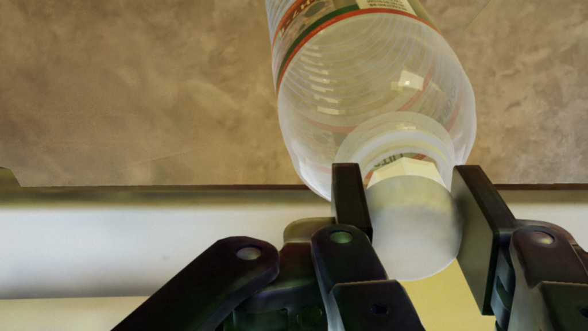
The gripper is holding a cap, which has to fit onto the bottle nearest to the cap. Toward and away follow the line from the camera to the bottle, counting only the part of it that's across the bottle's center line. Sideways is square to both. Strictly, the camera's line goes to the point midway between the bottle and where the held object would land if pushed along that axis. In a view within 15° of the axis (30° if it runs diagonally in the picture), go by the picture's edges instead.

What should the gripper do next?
Tilt the cap's tail end 5° right and 2° away from the camera, pivoting on its leading end. Move the cap 2.7 mm right. Then guide it straight on.
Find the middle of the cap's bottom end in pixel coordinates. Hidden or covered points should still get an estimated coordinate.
(403, 217)
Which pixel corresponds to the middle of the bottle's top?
(410, 206)
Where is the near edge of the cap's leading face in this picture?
(388, 176)
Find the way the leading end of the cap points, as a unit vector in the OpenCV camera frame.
[0.01, -0.56, 0.83]
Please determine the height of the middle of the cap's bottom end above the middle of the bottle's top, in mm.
3.7 mm
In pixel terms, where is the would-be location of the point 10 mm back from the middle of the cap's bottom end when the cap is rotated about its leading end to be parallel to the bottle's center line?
(412, 242)
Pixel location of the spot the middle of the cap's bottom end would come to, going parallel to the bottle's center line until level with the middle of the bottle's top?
(400, 209)
